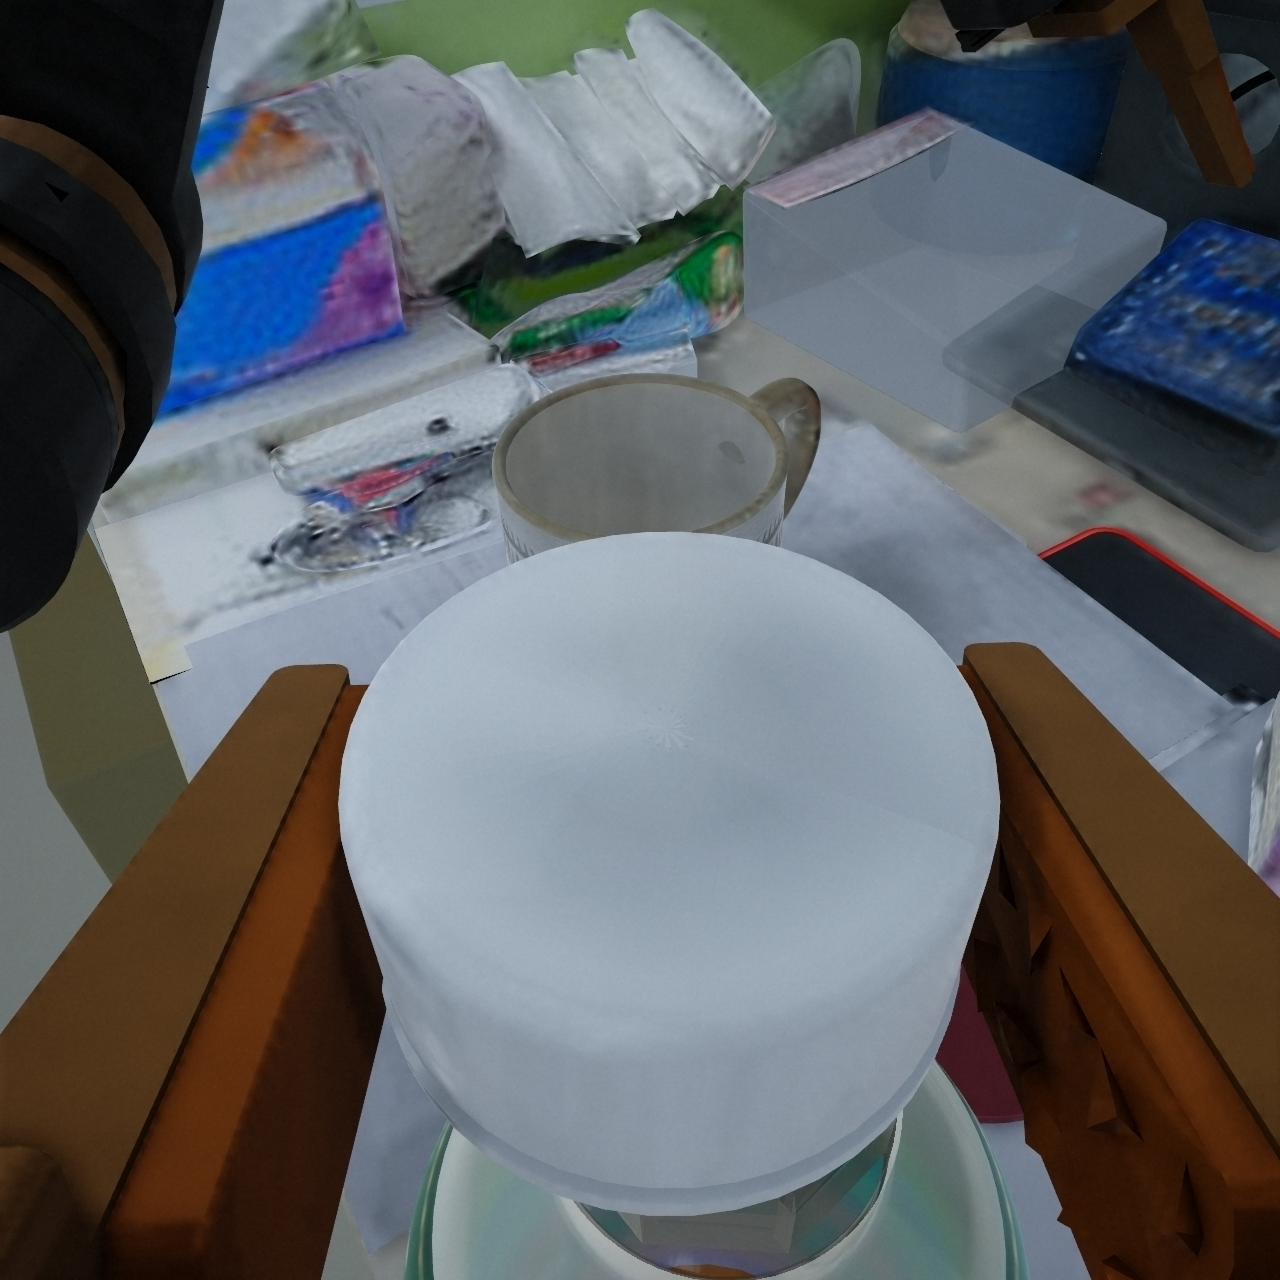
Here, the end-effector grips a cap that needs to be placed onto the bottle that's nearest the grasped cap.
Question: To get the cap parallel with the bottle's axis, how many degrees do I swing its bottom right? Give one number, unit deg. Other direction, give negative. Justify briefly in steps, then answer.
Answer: Bottom at [667, 919]
10 mm back along its center line: [666, 809]
If it were straight, that would be at [665, 808]
The difference has a component of 1.7 px right
At about 20.84 px/mm, that's 1.7 / 20.84 = 0.1 mm
Its top leans asin(0.1 / 10) = 1° that way, so its bottom points left
Final answer: 1
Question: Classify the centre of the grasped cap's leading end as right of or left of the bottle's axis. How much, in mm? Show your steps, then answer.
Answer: Bottom at [667, 919], bottle at [720, 1030]
Gap along the axis ≈ 20.2 mm
Pushed straight on, it lands at [670, 1078]
Its miss has a component of 48.8 px left
Scale that way ≈ 14.69 px/mm
Offset = 48.8 / 14.69 = 3.3 mm
Final answer: left, 3.3 mm
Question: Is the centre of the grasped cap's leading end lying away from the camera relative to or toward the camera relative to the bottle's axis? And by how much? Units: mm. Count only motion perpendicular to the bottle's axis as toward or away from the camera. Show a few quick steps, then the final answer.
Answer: Bottom at [667, 919], bottle at [720, 1030]
Gap along the axis ≈ 20.2 mm
Pushed straight on, it lands at [670, 1078]
Its miss has a component of 49.4 px toward the camera
Scale that way ≈ 14.22 px/mm
Offset = 49.4 / 14.22 = 3.5 mm
Final answer: toward, 3.5 mm
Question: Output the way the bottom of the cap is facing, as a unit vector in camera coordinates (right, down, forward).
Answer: [0.02, 0.70, 0.71]
